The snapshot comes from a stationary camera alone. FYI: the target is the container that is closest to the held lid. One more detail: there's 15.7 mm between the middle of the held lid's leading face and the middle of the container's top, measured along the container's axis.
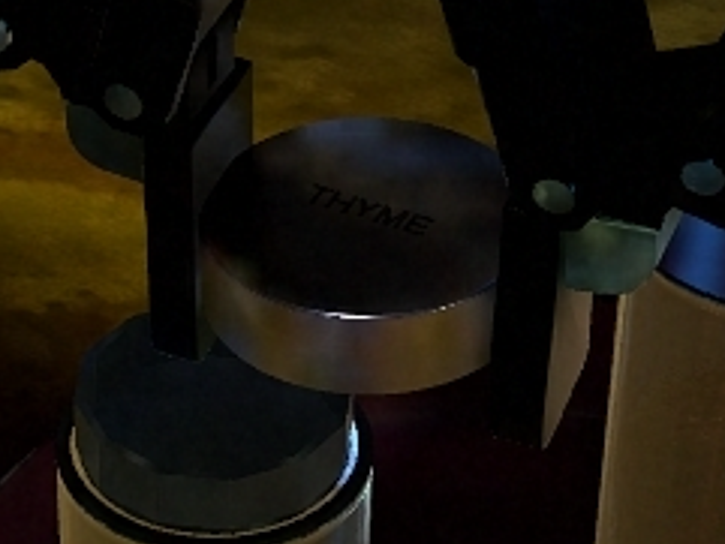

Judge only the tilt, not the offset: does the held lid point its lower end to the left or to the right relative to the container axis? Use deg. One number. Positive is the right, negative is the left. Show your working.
Lower end at [367, 288]
10 mm back along its center line: [367, 227]
If it were straight, that would be at [369, 228]
The difference has a component of 2.0 px to the left
At about 7.83 px/mm, that's 2.0 / 7.83 = 0.3 mm
Its upper end leans asin(0.3 / 10) = 2° that way, so its lower end points to the right
=> 2

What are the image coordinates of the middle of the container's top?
[213, 386]

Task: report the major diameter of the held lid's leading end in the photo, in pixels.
334

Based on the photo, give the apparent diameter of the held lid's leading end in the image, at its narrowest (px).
205

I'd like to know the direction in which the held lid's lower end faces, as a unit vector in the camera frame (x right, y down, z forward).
[0.08, 0.77, 0.63]

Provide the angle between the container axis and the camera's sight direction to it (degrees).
50

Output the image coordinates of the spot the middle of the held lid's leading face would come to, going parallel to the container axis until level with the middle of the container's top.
[364, 380]
